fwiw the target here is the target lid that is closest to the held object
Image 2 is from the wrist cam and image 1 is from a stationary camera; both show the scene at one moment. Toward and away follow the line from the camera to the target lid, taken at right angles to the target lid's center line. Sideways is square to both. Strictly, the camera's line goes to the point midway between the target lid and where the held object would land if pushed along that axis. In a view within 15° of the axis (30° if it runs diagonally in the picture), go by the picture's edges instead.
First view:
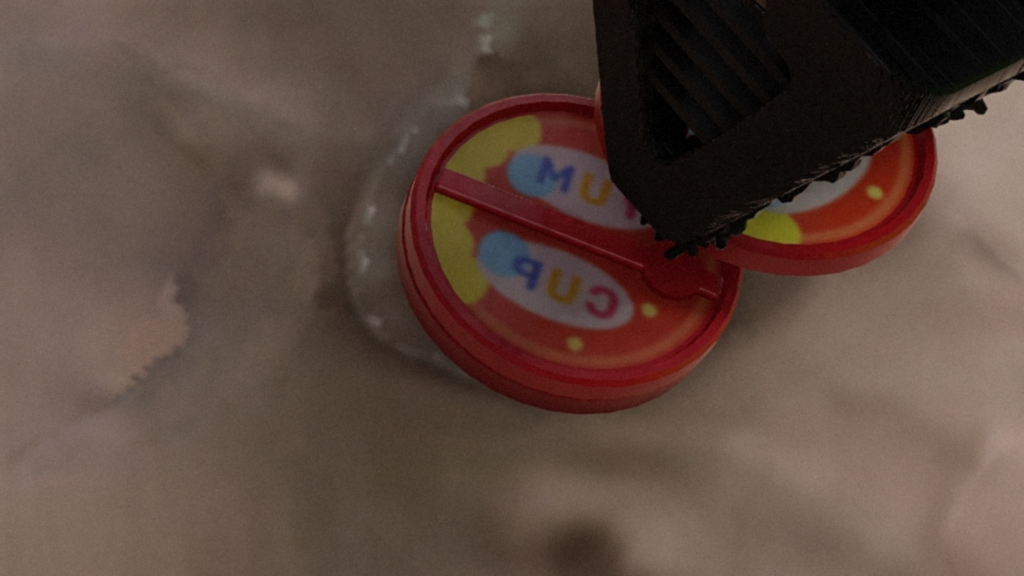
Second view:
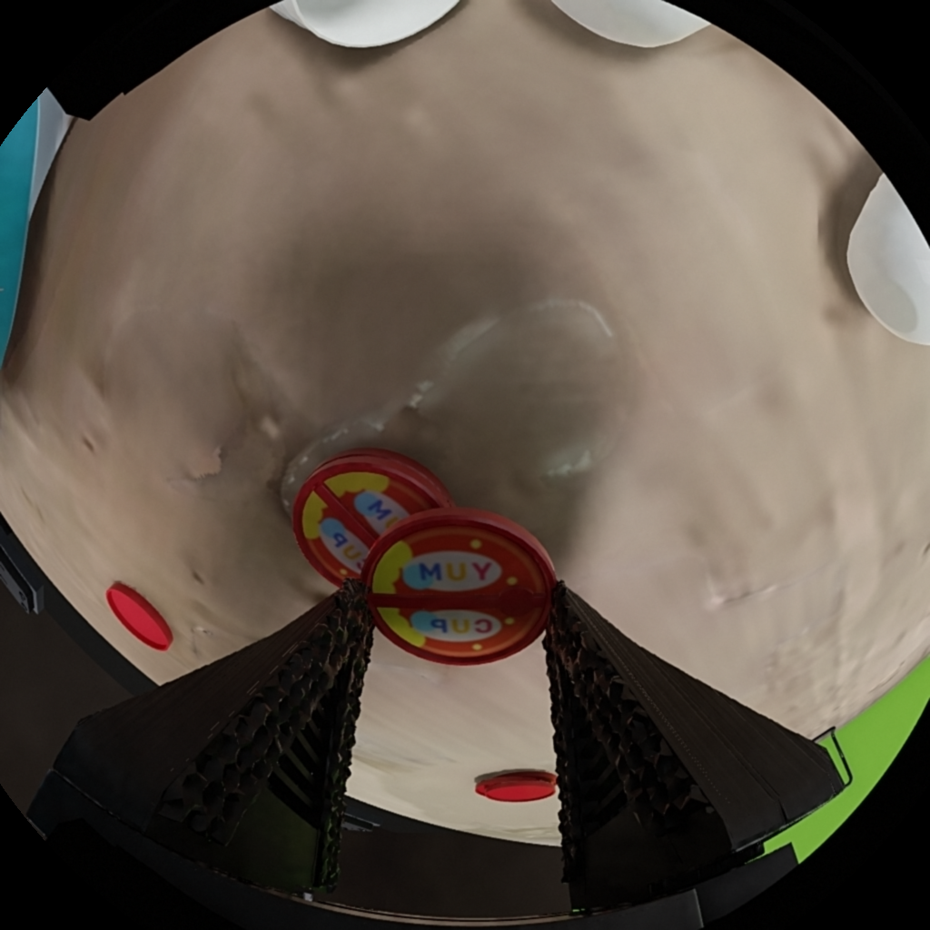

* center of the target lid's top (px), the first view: [581, 231]
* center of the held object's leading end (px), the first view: [762, 135]
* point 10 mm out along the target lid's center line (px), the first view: [600, 193]
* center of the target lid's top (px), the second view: [370, 542]
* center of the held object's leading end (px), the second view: [458, 592]
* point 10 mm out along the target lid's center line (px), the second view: [361, 564]
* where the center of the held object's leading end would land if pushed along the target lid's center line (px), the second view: [461, 559]
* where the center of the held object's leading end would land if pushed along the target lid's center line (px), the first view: [731, 186]
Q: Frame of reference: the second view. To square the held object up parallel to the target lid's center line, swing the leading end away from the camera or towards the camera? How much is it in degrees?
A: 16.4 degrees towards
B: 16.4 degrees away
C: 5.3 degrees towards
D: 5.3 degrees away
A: C
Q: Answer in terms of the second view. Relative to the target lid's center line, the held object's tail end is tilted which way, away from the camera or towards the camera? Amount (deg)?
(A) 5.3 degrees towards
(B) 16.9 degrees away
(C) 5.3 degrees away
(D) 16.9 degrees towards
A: A
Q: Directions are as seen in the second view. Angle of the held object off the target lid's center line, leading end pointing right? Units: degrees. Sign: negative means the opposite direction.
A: 1.0
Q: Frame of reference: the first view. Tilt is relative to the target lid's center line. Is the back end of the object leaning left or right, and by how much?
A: Left, 4.6°
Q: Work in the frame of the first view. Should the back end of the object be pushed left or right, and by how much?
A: Right, 4.6°
